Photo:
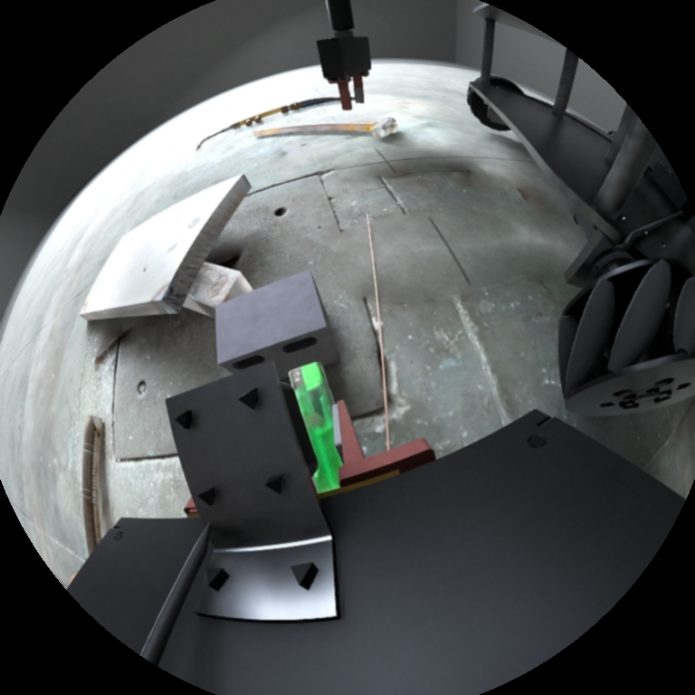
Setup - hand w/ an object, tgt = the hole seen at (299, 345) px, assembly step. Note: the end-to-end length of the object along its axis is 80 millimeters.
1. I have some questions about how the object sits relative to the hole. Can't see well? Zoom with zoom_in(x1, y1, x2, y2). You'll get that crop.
zoom_in(190, 290, 430, 530)
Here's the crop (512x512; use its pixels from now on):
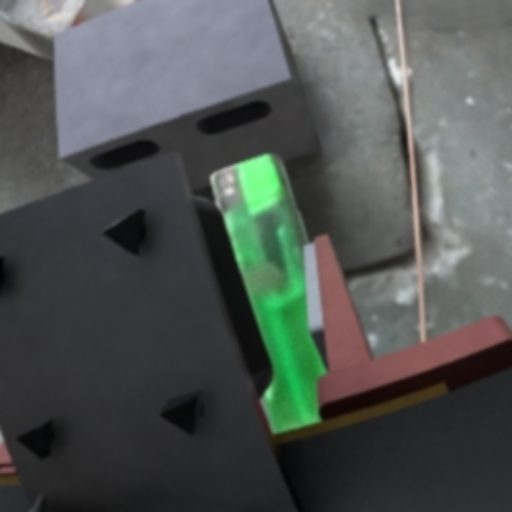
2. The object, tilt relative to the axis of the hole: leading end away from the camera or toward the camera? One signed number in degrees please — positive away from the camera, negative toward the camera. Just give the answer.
5
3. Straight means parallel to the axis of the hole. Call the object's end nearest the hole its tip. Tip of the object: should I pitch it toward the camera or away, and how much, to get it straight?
Toward, 5°
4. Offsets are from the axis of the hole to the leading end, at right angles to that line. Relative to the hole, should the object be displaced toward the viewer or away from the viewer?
Away from the viewer
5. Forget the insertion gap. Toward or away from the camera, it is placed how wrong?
Too much toward the camera
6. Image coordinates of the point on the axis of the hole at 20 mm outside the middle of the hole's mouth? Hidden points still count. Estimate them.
[246, 171]
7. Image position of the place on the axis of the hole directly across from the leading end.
[250, 187]
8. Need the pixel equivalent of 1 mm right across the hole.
2.9
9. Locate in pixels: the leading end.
[246, 169]
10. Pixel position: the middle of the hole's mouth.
[234, 118]
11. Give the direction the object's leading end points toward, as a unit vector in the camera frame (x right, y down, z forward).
[-0.30, -0.83, 0.48]
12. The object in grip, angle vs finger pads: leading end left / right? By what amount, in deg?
0°
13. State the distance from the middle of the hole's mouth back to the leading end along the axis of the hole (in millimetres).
25.5 mm
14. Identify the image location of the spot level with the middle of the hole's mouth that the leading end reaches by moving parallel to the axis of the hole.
[228, 95]
